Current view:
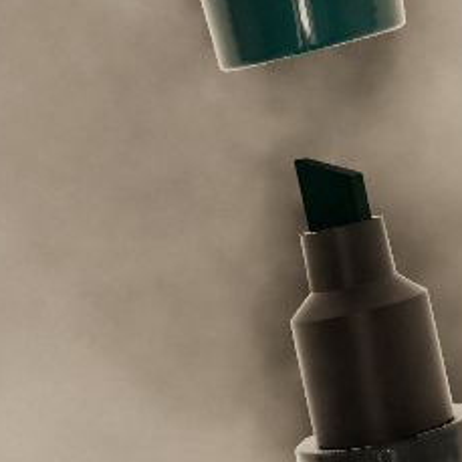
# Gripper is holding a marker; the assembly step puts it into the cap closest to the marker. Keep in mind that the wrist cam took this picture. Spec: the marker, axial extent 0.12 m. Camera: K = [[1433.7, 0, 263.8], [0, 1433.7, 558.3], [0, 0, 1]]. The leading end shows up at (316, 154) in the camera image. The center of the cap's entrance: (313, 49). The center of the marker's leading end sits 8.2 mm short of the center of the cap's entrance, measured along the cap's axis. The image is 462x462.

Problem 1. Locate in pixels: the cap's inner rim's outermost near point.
(313, 50)
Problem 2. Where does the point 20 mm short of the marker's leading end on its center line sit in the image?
(366, 383)
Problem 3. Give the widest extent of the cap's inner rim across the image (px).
158 px
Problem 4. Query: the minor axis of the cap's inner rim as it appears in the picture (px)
4 px
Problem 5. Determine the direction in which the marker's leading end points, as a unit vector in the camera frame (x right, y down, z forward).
[-0.23, -0.94, -0.24]
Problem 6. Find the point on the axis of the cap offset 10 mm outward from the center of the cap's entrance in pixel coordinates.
(338, 165)
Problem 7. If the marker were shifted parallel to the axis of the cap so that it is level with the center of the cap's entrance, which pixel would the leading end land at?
(294, 55)
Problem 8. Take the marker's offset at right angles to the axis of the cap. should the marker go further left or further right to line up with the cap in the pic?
further right
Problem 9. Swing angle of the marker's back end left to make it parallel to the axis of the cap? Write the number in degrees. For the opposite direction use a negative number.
0
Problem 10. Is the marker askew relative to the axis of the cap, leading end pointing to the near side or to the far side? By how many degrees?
Far side, 6°
